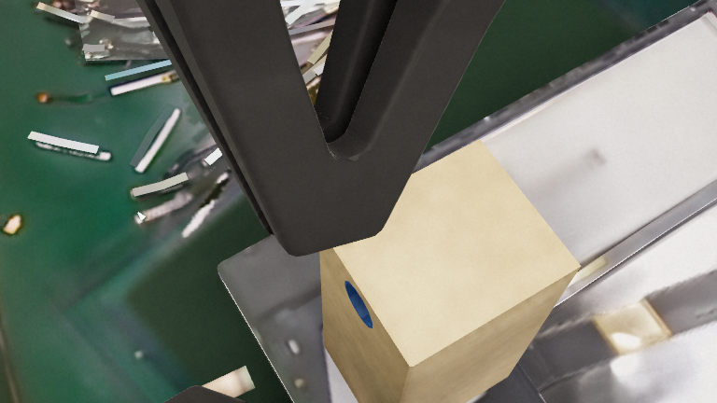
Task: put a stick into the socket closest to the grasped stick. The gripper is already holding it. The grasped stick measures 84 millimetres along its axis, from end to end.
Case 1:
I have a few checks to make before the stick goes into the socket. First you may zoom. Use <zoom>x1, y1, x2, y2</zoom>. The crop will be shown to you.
<zoom>190, 183, 410, 403</zoom>
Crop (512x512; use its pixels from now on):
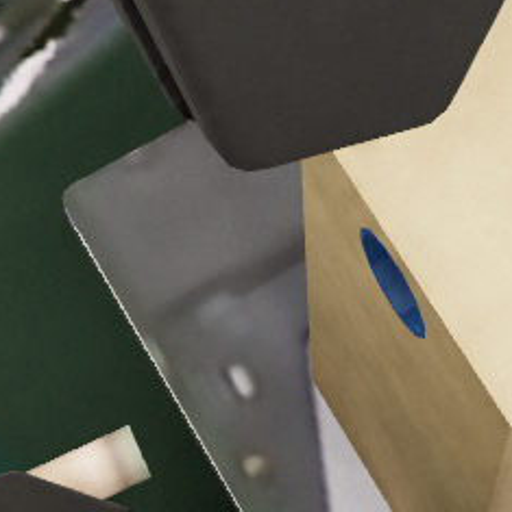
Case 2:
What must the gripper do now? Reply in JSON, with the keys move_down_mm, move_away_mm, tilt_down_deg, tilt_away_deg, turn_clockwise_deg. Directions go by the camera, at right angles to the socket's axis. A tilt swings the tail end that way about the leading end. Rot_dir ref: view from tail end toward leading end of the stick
{"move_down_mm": -2.0, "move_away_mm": -1.6, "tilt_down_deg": 4, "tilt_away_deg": -4, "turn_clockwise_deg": 0}
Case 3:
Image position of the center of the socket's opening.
(392, 283)
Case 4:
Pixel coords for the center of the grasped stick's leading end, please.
(139, 450)
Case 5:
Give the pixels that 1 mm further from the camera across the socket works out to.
2.3
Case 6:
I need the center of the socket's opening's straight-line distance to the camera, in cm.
16.7 cm
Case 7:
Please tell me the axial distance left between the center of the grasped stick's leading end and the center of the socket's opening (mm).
25.9 mm
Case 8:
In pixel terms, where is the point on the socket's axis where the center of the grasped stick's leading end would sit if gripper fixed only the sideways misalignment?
(129, 429)
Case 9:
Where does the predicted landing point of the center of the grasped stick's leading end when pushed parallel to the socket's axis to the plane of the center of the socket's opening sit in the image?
(400, 304)
